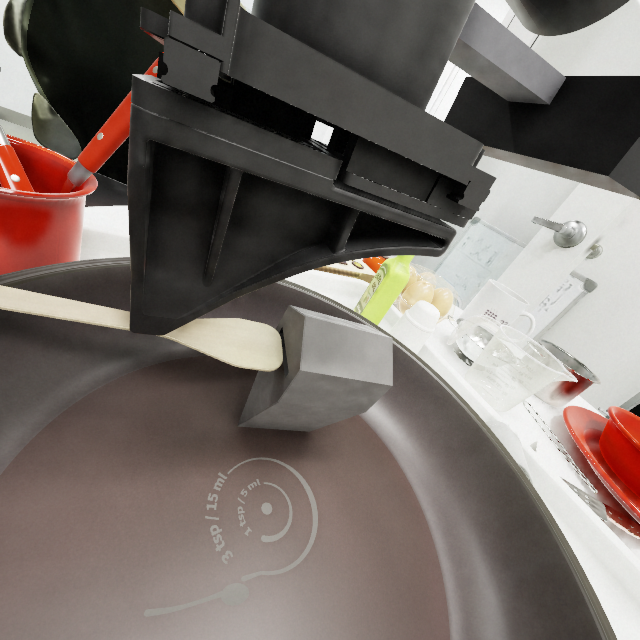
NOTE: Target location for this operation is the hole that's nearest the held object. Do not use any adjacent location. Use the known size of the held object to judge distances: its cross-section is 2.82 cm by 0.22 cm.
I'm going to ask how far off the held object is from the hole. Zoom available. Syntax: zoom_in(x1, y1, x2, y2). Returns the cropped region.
zoom_in(40, 130, 390, 480)
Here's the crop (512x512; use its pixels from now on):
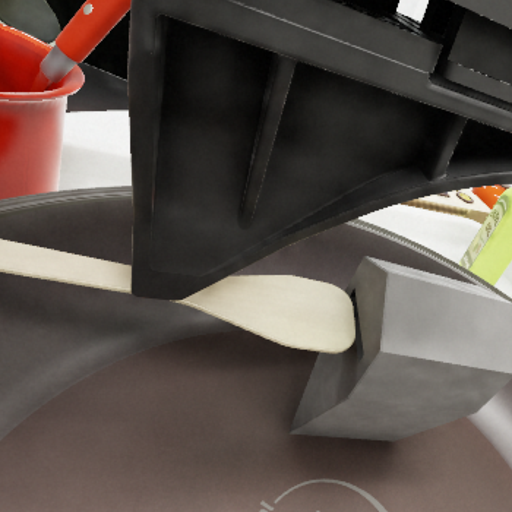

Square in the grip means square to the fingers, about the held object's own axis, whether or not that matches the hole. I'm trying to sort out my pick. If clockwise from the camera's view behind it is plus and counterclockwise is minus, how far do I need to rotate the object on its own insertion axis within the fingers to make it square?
-12°

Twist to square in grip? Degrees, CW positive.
-12°

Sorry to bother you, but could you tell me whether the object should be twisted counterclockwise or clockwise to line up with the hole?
Counterclockwise

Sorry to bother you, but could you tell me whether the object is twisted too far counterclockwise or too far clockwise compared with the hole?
Clockwise

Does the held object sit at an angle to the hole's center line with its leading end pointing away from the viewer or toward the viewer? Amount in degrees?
0°

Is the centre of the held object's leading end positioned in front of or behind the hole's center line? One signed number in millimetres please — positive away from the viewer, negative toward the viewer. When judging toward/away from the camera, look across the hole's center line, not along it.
+0.6

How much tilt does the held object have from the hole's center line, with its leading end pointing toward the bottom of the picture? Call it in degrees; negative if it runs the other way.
-1
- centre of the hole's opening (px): (356, 322)
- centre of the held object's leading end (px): (353, 320)
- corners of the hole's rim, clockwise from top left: (354, 287), (364, 355), (358, 363), (349, 295)
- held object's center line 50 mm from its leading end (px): (195, 291)
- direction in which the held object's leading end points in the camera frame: [0.87, 0.21, 0.44]
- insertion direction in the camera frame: [0.87, 0.22, 0.44]
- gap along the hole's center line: 0.9 mm
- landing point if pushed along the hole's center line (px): (356, 321)
